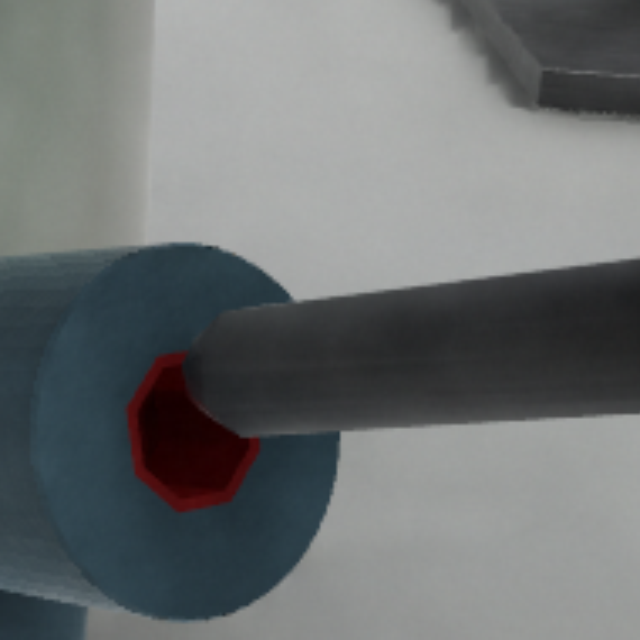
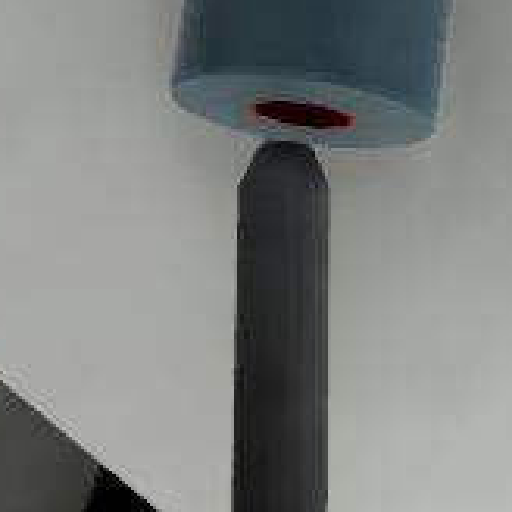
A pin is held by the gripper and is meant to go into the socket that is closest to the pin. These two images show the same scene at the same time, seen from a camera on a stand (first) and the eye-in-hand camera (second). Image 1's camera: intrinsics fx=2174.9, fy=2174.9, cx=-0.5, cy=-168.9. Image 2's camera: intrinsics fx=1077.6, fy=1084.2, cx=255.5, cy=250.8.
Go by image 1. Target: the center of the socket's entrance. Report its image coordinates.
(194,428)
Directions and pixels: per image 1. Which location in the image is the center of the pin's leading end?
(209,374)
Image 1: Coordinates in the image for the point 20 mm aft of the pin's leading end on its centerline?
(428,354)
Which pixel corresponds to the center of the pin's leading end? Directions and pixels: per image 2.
(285,147)
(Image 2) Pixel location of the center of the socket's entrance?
(301,114)
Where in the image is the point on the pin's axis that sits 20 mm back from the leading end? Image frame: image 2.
(281,373)
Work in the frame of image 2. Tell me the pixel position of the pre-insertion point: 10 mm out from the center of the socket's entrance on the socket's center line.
(286,220)
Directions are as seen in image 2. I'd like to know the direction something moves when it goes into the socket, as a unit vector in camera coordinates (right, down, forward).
[0.15, -0.98, 0.11]
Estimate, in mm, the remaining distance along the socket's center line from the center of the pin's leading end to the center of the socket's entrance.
4.1 mm
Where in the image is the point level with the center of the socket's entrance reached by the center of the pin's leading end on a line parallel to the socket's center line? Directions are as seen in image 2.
(291,103)
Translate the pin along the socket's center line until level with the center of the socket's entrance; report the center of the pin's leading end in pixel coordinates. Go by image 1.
(176,374)
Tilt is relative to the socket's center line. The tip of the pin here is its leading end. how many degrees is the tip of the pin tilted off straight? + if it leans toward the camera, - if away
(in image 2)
-3.3°
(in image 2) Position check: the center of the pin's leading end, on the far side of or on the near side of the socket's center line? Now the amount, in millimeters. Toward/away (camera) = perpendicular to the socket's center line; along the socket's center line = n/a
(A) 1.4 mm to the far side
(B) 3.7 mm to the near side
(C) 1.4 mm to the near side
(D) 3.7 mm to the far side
B
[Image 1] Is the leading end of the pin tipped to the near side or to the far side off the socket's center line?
near side
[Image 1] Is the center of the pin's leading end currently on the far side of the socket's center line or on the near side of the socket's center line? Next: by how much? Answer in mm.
1.5 mm to the near side
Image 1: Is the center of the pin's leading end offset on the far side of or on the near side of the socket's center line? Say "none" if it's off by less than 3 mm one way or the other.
none
